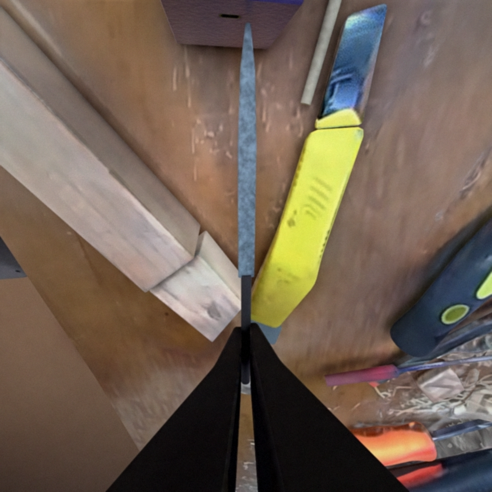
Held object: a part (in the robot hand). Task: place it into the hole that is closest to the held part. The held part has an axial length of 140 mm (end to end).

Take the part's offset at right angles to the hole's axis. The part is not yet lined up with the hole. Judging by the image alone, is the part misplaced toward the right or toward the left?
Toward the right

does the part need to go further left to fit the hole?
yes

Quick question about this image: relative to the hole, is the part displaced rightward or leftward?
It's displaced rightward.

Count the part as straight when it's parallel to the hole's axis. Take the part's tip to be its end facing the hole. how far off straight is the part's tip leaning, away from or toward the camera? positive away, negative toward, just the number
+10°

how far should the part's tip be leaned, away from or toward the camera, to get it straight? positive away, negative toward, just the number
-10°
